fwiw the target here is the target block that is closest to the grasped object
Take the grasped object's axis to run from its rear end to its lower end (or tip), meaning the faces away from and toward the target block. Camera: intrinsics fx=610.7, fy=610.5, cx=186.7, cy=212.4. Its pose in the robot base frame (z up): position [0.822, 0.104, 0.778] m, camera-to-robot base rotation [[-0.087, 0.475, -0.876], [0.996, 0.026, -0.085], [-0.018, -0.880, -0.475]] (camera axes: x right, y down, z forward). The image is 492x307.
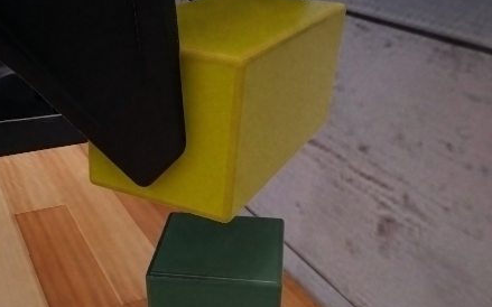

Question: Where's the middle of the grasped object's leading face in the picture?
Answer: x=223, y=150
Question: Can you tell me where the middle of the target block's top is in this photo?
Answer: x=219, y=243
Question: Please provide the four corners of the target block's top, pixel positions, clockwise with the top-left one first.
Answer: x=168, y=210, x=284, y=216, x=282, y=283, x=144, y=273
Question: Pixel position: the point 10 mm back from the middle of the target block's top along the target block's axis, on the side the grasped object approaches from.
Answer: x=219, y=204
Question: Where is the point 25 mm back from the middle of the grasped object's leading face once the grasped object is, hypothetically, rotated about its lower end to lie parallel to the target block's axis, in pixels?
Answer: x=225, y=32
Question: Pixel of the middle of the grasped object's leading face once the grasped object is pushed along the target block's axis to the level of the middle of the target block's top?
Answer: x=222, y=237
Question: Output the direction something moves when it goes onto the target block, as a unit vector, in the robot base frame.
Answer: [0.00, 0.00, -1.00]
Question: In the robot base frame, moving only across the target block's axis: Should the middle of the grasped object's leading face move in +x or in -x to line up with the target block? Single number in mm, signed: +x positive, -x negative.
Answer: 3
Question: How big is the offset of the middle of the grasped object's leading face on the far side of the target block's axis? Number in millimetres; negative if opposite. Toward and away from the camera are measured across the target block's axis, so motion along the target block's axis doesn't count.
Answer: 3
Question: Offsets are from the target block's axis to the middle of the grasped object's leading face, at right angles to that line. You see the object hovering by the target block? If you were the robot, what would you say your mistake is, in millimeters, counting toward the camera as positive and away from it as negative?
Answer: -3 mm
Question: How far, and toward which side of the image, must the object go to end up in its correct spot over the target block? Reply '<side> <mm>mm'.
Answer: left 1mm
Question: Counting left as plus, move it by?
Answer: 1 mm
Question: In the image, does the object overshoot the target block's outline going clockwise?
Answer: Yes.
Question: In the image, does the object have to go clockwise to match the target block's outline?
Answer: No.
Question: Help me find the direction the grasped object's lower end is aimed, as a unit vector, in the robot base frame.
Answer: [0.00, -0.07, -1.00]
